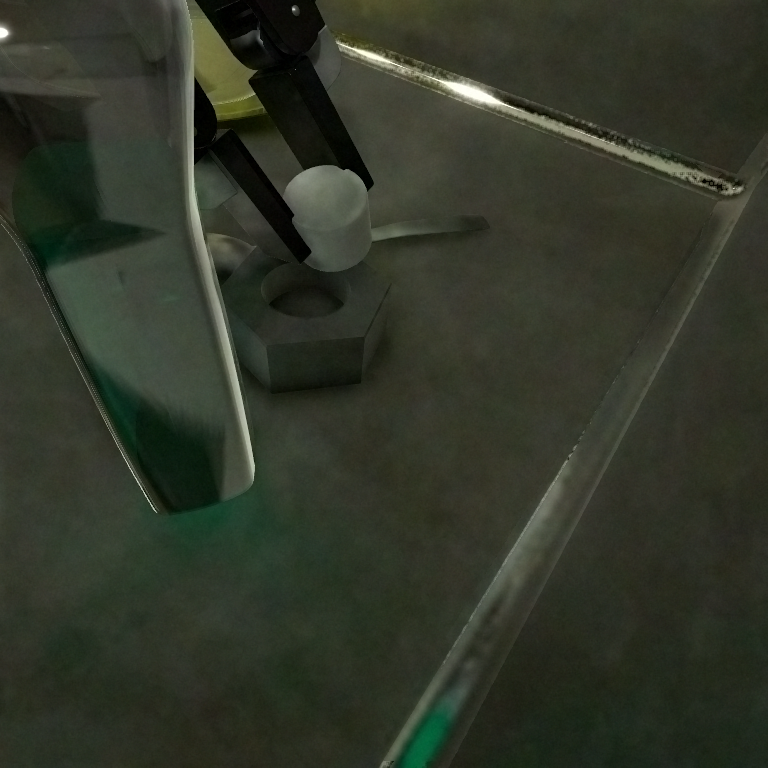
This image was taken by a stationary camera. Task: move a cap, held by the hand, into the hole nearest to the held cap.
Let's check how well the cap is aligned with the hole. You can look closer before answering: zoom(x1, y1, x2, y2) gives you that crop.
zoom(190, 140, 440, 390)
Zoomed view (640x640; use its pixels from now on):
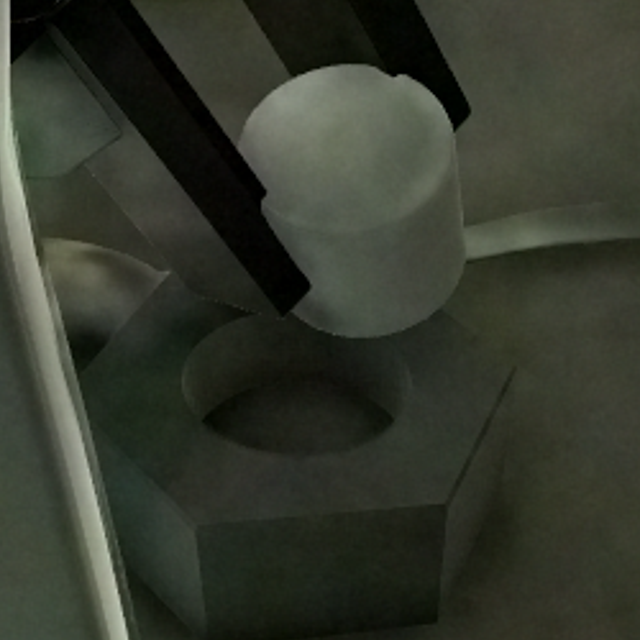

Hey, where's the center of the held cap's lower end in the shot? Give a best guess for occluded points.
(367, 255)

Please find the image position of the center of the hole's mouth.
(297, 377)

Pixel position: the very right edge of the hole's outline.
(411, 380)

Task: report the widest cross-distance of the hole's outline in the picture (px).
229 px

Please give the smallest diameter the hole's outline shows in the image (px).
144 px

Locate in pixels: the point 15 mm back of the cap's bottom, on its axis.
(349, 164)

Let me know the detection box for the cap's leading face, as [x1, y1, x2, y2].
[269, 177, 465, 337]

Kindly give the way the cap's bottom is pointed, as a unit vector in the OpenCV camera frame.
[0.04, 0.37, 0.93]

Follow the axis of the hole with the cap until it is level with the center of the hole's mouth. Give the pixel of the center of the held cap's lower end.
(366, 300)

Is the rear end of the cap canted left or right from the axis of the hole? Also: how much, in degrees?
left, 9 degrees

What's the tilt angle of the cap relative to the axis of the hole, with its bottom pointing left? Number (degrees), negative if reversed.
-9

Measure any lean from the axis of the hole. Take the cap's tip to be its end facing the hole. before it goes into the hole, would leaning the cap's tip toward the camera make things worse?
no

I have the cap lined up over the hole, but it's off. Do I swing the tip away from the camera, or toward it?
Toward the camera.

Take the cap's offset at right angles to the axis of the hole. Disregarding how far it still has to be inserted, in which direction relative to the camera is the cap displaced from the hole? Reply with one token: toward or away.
away

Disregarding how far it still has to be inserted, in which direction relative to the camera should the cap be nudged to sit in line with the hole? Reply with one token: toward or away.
toward

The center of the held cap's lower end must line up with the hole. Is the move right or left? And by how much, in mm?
left, 8.1 mm

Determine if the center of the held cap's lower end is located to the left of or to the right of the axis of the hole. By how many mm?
right, 8.1 mm
